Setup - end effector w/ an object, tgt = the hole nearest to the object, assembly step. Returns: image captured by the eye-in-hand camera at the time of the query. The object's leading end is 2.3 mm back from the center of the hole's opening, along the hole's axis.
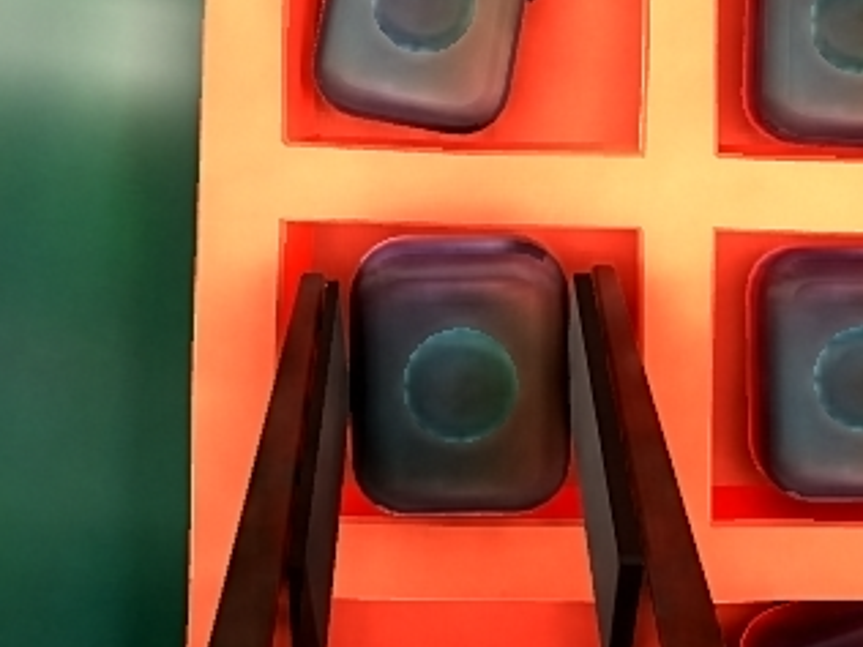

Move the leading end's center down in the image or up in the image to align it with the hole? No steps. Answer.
down

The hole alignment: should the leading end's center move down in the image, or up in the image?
down

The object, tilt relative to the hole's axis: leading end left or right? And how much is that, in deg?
1° right
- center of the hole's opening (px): [461, 372]
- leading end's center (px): [460, 362]
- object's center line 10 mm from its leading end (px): [460, 380]
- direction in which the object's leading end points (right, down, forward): [-0.02, -0.02, 1.00]
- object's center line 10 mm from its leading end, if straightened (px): [461, 376]
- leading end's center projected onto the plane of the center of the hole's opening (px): [460, 359]
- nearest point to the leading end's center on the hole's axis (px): [461, 375]
